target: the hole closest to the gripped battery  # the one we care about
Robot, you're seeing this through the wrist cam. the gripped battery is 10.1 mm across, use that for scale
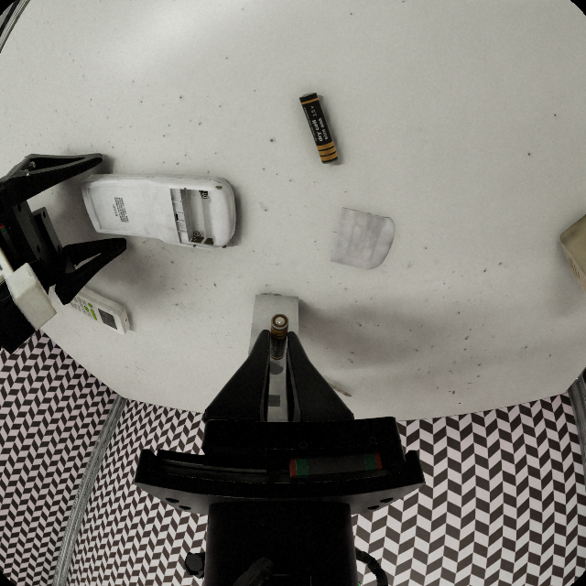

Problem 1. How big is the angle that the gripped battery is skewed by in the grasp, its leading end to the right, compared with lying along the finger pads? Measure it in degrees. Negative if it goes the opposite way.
-2

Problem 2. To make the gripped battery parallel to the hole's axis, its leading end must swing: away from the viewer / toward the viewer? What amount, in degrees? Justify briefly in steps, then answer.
Leading end at x=277, y=354
30 mm back along its center line: x=279, y=332
If it were straight, that would be at x=278, y=328
The difference has a component of 3.6 px toward the viewer
At about 1.36 px/mm, that's 3.6 / 1.36 = 2.6 mm
Its tail end leans asin(2.6 / 30) = 5° that way, so its leading end points away from the viewer
Answer: 5 deg toward

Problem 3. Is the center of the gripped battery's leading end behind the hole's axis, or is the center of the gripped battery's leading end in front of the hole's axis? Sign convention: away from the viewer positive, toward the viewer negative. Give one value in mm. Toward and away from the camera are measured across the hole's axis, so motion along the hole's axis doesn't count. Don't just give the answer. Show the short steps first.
Leading end at x=277, y=354, hole at x=275, y=367
Gap along the axis ≈ 14.1 mm
Pushed straight in, it lands at x=276, y=364
Its miss has a component of 3.2 px away from the viewer
Scale that way ≈ 1.2 px/mm
Offset = 3.2 / 1.2 = 2.7 mm
Answer: 2.7

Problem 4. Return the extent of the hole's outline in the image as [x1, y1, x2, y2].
[266, 360, 283, 374]

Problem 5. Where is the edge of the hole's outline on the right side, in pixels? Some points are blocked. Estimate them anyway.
x=283, y=367

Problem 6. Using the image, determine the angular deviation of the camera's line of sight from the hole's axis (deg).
28

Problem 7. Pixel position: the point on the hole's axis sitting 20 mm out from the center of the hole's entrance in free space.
x=275, y=353
